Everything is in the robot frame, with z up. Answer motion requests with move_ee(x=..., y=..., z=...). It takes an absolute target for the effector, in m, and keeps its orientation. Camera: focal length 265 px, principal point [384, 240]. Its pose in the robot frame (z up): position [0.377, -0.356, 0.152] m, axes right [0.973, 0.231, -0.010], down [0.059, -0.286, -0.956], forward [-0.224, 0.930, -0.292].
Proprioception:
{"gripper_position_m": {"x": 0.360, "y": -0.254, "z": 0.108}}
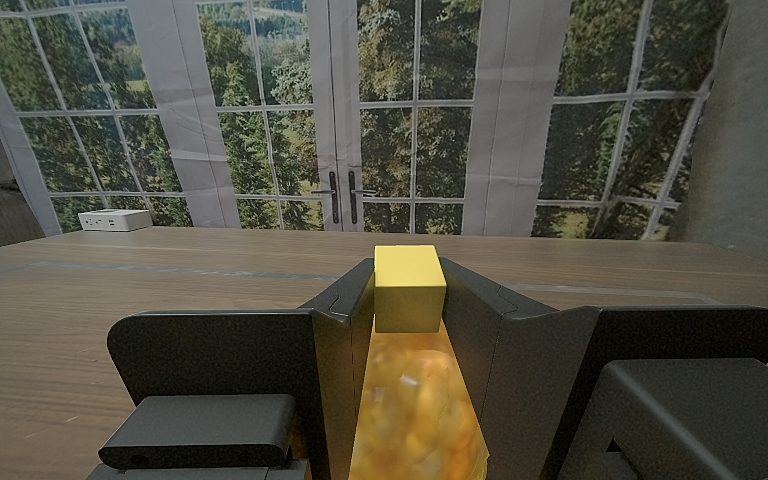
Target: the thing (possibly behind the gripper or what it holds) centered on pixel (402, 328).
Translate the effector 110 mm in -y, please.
move_ee(x=0.360, y=-0.364, z=0.108)
